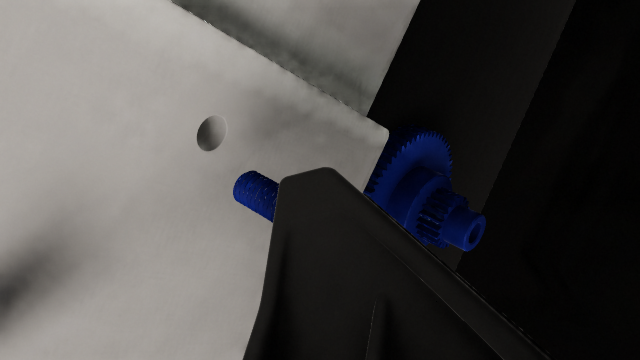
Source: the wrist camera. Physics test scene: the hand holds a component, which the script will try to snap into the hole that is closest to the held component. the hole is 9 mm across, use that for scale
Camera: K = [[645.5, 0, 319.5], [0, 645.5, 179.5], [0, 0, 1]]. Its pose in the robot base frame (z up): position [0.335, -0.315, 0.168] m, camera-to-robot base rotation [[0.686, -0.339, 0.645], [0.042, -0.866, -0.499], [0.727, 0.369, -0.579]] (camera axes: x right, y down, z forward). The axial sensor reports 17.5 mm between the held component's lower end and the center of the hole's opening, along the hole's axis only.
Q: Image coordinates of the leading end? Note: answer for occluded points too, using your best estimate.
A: (246,186)
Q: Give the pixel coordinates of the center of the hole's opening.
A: (212,133)
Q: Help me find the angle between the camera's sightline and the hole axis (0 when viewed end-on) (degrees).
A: 44.3 degrees
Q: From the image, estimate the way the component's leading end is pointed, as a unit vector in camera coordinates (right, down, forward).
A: [-0.72, -0.37, 0.58]
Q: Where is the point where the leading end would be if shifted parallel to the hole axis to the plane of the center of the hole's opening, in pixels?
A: (198,159)
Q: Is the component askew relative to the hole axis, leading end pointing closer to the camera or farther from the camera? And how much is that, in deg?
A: Farther, 0.3 degrees
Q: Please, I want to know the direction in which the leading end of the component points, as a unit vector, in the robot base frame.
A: [0.00, 0.00, -1.00]
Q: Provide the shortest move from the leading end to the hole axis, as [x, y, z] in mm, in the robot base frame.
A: [4.6, 5.4, 0.0]
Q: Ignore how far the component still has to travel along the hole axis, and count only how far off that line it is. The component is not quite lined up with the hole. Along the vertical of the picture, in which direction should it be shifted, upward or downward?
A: Upward
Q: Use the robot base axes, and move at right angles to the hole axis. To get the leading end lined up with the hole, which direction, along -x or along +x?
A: +x
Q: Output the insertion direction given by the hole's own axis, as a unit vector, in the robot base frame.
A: [0.00, 0.00, -1.00]
